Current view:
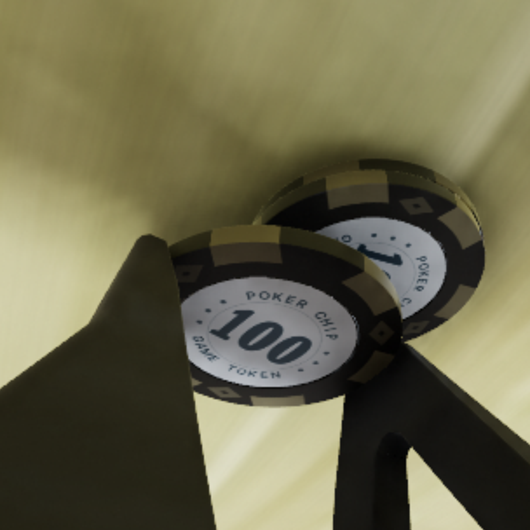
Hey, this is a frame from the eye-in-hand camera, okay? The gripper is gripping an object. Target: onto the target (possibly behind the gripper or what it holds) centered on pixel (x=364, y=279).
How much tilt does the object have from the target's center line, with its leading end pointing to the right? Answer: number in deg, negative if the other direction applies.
2
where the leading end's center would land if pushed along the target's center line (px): (266, 273)
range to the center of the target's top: 10.5 cm
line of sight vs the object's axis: 52 deg
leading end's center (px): (265, 321)
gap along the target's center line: 10 mm
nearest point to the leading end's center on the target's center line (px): (370, 326)
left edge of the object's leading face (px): (135, 320)
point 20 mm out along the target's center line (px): (376, 382)
